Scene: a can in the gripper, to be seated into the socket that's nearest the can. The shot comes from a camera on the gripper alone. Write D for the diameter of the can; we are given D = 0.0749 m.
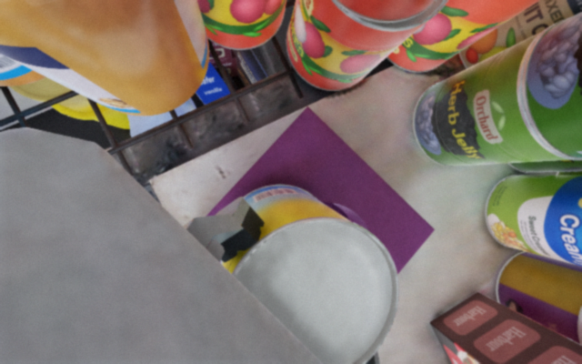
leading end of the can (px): (277, 240)
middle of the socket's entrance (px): (324, 255)
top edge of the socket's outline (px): (324, 202)
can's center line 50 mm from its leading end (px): (298, 276)
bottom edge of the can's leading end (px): (276, 294)
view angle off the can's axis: 23.4 deg
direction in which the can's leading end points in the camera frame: [-0.24, -0.16, 0.96]
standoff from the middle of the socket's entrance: 13.3 mm
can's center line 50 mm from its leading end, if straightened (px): (287, 261)
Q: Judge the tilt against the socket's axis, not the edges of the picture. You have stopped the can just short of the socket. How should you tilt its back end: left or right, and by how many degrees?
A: Left, 6.0°
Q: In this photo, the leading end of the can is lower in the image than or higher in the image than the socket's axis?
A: higher
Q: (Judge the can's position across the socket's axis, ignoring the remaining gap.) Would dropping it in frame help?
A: Yes
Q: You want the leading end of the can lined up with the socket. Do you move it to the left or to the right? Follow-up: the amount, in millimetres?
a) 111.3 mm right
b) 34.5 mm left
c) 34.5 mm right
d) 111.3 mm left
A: c
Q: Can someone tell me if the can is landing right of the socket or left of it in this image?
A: It's landing left of it.
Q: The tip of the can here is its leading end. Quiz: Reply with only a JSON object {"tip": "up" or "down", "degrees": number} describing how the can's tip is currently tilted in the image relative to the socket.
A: {"tip": "up", "degrees": 8.6}
